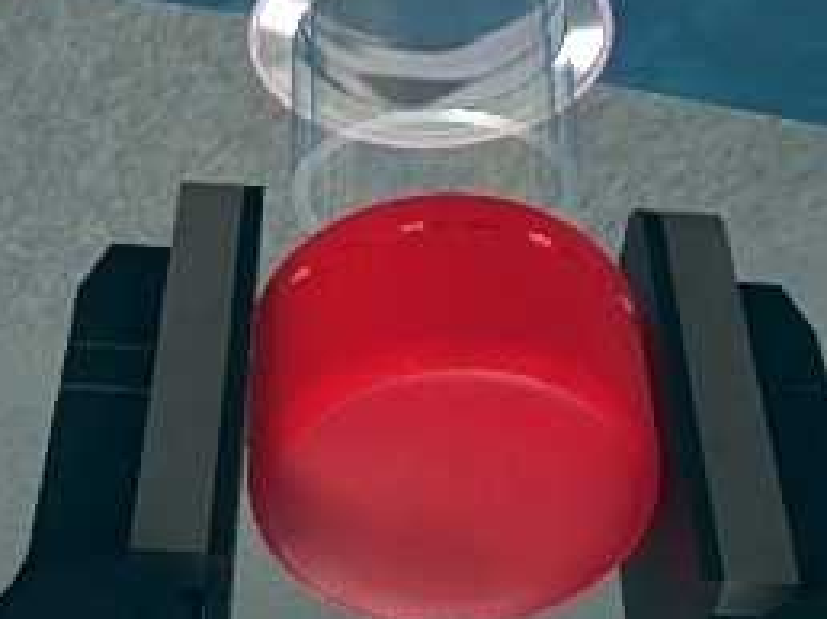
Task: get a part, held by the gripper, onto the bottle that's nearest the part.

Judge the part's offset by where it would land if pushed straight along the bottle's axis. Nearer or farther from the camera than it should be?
nearer

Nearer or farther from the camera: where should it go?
farther

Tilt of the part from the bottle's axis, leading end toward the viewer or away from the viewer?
Away

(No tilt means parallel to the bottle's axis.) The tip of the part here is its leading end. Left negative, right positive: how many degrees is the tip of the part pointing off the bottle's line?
-2°

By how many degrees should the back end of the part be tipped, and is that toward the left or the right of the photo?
2°, toward the left.

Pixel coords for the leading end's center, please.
[443, 343]

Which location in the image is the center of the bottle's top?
[435, 195]

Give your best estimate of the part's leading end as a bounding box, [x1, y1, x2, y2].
[250, 192, 638, 478]

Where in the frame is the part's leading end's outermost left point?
[250, 352]

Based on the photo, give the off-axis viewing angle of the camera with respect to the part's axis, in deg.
43 degrees

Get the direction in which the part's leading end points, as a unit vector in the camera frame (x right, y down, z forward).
[-0.02, -0.57, 0.82]

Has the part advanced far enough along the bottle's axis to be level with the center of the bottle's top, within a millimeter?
No

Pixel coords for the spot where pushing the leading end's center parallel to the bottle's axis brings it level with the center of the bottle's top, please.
[439, 174]

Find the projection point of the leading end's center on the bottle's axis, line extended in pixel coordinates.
[440, 363]

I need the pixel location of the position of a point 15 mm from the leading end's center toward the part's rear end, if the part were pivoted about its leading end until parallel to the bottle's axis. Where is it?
[449, 522]
